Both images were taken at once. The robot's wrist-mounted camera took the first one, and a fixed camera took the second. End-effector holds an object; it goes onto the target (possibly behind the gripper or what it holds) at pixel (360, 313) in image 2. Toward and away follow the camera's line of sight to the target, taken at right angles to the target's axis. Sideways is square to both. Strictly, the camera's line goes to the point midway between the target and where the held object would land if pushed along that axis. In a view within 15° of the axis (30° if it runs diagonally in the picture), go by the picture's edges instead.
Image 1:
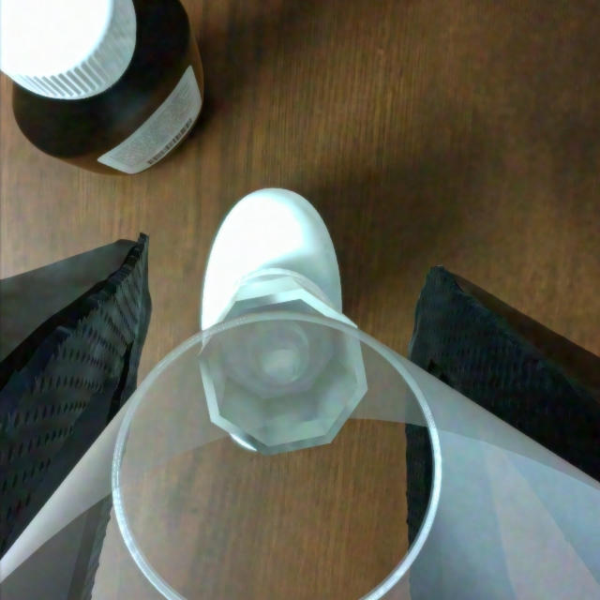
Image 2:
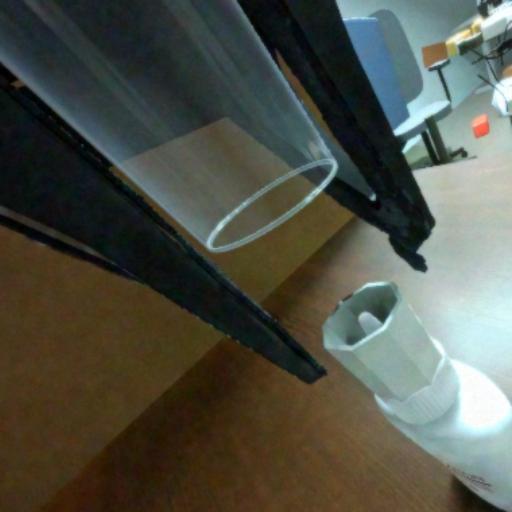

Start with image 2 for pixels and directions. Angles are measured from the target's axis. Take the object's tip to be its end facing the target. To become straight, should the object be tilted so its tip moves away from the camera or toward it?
It should be tilted so its tip moves toward the camera.
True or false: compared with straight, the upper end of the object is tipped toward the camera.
True
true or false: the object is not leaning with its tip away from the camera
false
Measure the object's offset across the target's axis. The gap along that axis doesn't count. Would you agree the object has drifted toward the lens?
No
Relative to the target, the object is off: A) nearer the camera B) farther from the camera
B
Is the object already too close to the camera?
No
